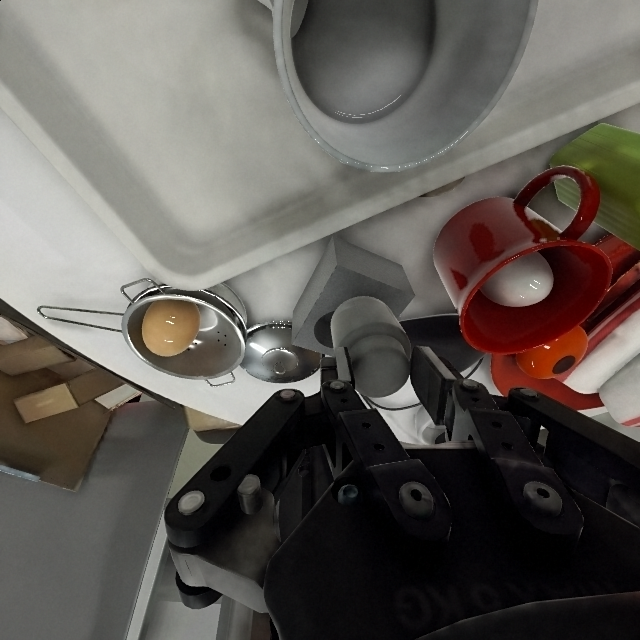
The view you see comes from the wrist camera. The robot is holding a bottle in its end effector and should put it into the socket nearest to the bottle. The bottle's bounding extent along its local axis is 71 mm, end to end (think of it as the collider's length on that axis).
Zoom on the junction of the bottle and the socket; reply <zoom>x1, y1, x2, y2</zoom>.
<zoom>180, 230, 460, 510</zoom>
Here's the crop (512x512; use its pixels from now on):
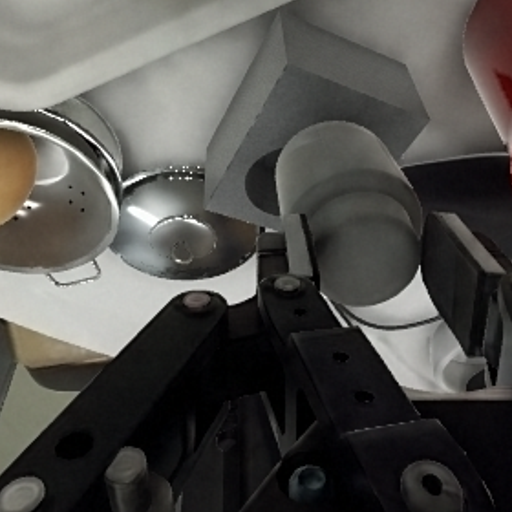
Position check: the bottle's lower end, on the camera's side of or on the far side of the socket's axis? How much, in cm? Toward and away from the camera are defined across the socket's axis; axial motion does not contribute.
2.25 cm to the camera's side
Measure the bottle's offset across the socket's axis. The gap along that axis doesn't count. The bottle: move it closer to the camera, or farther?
Farther
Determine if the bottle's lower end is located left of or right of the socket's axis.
right
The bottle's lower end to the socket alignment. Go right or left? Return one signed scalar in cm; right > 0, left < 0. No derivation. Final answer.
-1.54
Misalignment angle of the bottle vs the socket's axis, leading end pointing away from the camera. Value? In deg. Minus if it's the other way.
21
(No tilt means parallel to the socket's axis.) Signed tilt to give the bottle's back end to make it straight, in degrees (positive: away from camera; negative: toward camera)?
+21°
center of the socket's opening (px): (295, 183)
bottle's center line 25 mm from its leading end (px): (341, 195)
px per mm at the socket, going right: 2.3
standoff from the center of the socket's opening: 2.08 cm
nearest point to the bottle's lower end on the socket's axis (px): (300, 217)
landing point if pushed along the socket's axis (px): (325, 138)
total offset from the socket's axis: 2.73 cm
